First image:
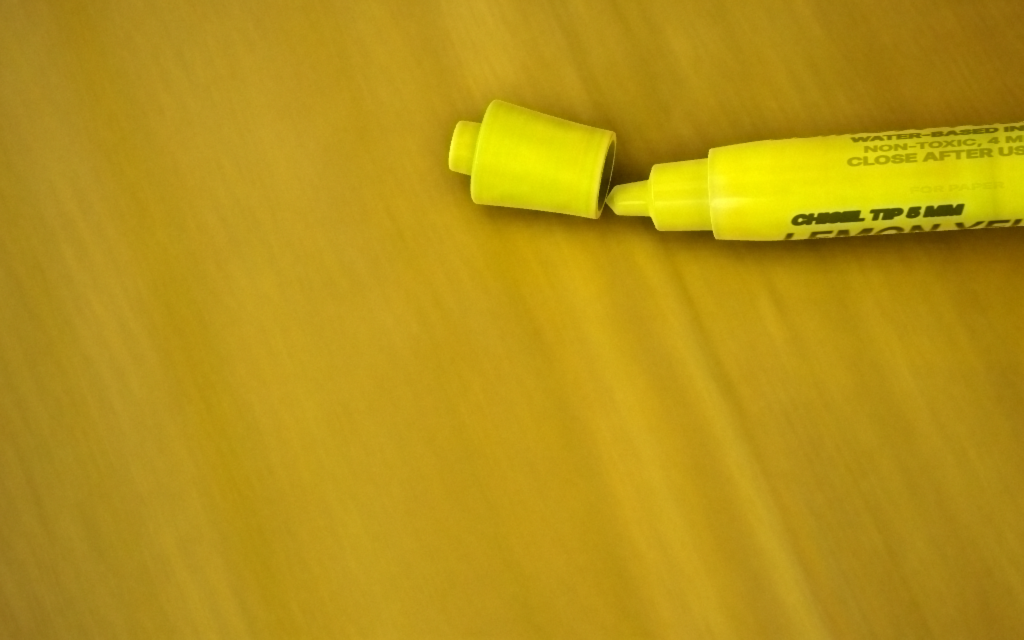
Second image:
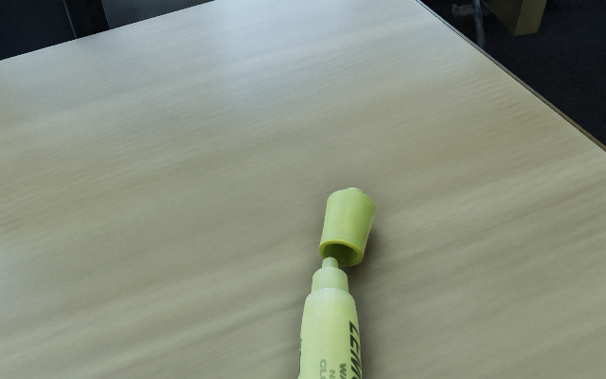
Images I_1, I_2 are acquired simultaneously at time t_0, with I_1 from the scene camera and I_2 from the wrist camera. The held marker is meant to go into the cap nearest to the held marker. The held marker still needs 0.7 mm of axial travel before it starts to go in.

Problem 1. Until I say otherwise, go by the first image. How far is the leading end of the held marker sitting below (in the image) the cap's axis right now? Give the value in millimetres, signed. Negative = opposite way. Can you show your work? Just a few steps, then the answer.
Leading end at (604, 201), cap at (606, 175)
Gap along the axis ≈ 0.7 mm
Pushed straight in, it lands at (601, 200)
Its miss has a component of 25.2 px down in the image
Scale that way ≈ 5.69 px/mm
Offset = 25.2 / 5.69 = 4.4 mm
Answer: 4.4

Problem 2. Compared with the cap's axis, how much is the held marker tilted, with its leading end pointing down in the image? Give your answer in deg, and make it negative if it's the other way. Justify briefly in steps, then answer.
Leading end at (604, 201)
50 mm back along its center line: (890, 181)
If it were straight, that would be at (885, 257)
The difference has a component of 74.8 px up in the image
At about 5.77 px/mm, that's 74.8 / 5.77 = 13.0 mm
Its back end leans asin(13.0 / 50) = 15° that way, so its leading end points down in the image
Answer: 15
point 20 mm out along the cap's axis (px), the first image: (717, 197)
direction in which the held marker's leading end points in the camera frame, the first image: [-0.99, 0.06, 0.16]
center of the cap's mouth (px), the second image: (340, 254)
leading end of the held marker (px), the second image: (330, 257)
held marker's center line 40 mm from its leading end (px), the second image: (329, 364)
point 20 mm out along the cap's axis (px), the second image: (328, 306)
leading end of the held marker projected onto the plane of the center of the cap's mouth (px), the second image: (330, 256)
